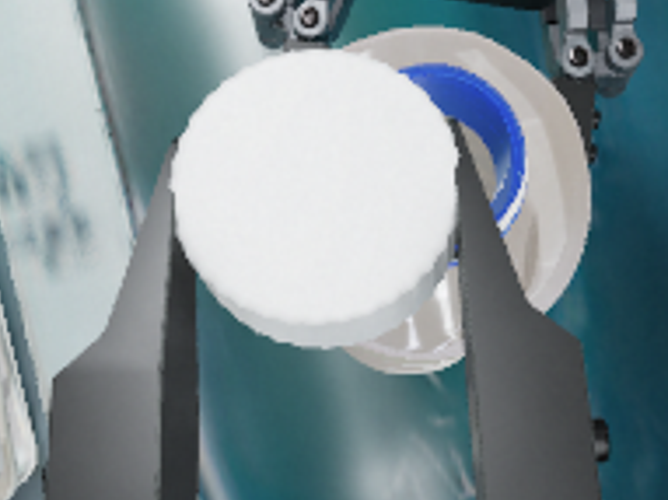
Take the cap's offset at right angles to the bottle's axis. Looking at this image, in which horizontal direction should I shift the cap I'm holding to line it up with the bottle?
To the right.
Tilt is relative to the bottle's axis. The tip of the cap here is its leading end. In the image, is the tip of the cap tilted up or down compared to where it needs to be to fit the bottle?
down
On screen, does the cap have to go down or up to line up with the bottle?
Up
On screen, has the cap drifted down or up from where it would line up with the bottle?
Down
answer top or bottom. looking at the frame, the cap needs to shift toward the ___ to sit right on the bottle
top
